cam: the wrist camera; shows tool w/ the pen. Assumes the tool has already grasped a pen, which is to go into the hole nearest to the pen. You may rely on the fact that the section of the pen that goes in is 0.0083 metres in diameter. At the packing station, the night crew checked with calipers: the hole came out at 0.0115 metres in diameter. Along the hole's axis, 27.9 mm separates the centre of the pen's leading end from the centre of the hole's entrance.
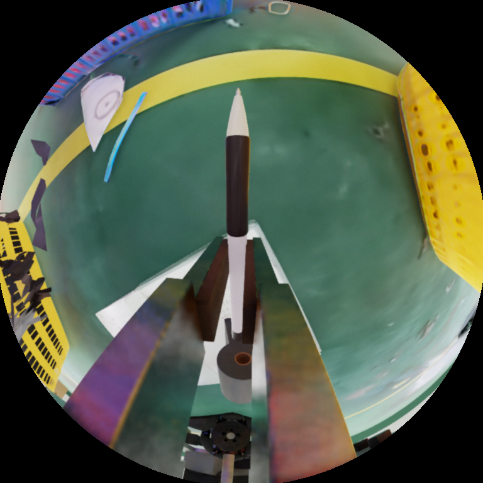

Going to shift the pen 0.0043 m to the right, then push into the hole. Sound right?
Not yet. Swing the pen's rear end 13° further from the camera, pivoting on its leading end. Then make that move, and guide it straight in.
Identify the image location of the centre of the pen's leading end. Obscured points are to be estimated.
[237, 337]
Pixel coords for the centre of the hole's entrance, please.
[243, 358]
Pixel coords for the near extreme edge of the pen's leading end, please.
[237, 341]
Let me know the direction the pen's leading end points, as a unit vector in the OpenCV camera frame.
[-0.01, 0.89, 0.46]
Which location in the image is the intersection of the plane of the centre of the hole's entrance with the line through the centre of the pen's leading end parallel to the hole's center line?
[237, 358]
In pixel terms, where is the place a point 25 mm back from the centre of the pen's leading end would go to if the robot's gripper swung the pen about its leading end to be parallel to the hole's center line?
[238, 310]
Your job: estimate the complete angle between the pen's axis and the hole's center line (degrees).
13
